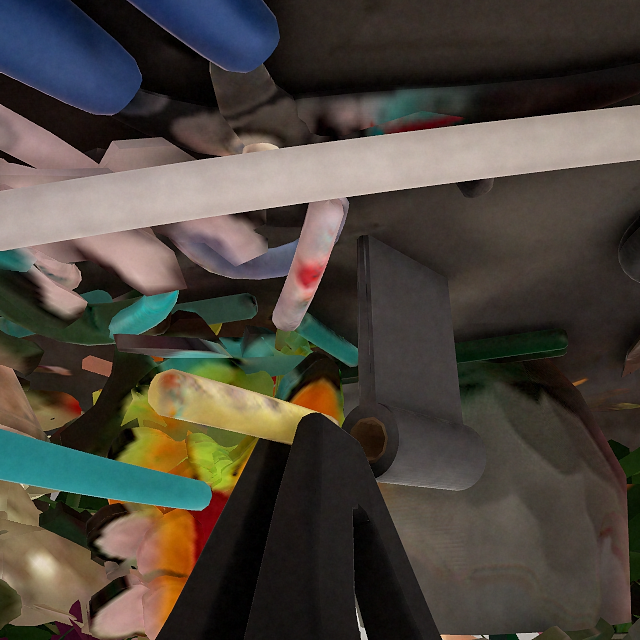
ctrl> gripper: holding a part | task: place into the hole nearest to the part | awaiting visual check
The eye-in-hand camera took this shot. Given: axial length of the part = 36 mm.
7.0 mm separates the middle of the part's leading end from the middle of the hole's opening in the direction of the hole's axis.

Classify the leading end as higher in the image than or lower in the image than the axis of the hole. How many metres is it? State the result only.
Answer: lower, 0.0003 m

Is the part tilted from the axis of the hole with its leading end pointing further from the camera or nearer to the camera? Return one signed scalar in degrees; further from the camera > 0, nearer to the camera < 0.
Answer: -1

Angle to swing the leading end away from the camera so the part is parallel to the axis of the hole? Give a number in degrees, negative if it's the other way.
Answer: 1

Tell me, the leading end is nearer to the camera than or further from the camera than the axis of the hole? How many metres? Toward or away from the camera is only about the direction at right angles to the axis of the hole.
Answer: further, 0.0019 m

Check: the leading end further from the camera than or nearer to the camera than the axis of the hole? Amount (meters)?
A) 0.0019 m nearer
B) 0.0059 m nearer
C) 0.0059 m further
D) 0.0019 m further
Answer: D

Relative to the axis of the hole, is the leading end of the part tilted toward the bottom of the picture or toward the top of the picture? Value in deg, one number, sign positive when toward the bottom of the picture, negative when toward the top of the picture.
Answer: 3

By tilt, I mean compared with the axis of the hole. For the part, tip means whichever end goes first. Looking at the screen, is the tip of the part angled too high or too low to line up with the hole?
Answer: Too low
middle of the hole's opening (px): (367, 440)
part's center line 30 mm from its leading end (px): (192, 398)
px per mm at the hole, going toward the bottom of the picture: 5.7
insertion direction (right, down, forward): [0.67, 0.25, 0.70]
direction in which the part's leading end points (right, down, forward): [0.67, 0.30, 0.67]
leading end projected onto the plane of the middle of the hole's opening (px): (359, 440)
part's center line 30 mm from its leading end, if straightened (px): (191, 411)
